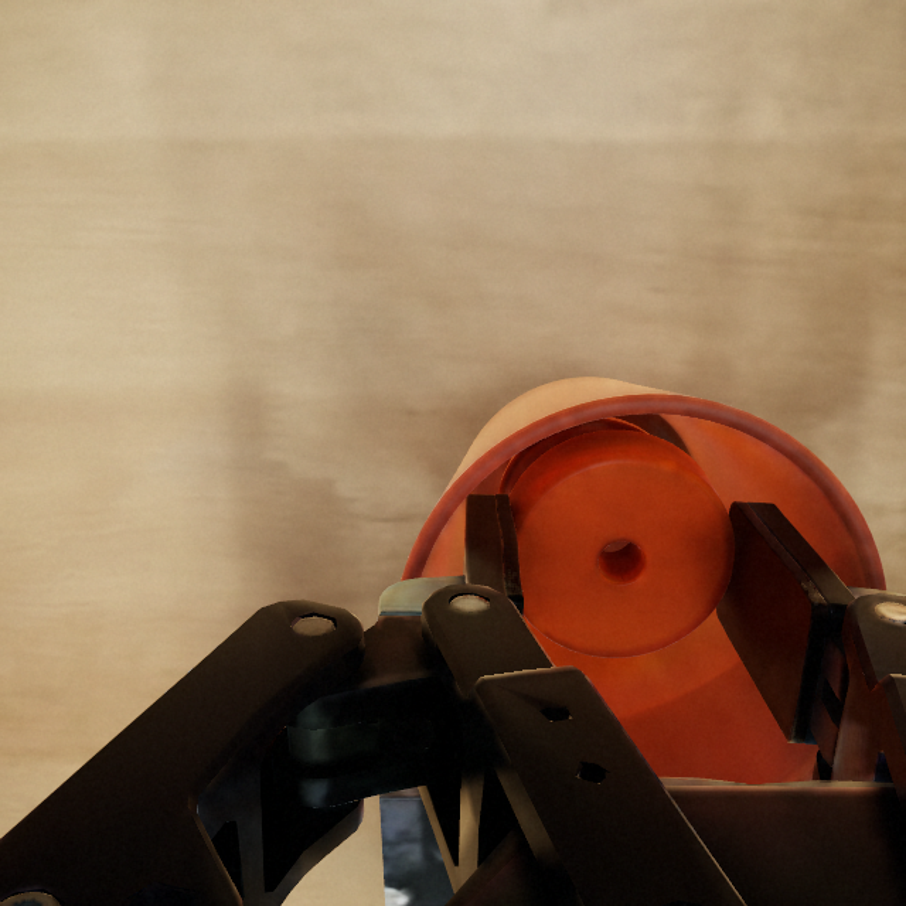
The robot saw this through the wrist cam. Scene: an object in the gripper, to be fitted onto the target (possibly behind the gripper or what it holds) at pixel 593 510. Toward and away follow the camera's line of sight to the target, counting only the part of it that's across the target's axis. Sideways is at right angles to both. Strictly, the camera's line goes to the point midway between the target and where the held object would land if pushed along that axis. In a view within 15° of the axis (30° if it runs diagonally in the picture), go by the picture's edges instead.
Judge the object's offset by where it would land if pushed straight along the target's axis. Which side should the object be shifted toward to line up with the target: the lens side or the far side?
the far side

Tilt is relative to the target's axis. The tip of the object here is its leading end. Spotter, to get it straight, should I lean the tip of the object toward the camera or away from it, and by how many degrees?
Away from the camera, 8°

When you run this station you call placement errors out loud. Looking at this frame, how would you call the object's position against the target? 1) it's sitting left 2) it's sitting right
2
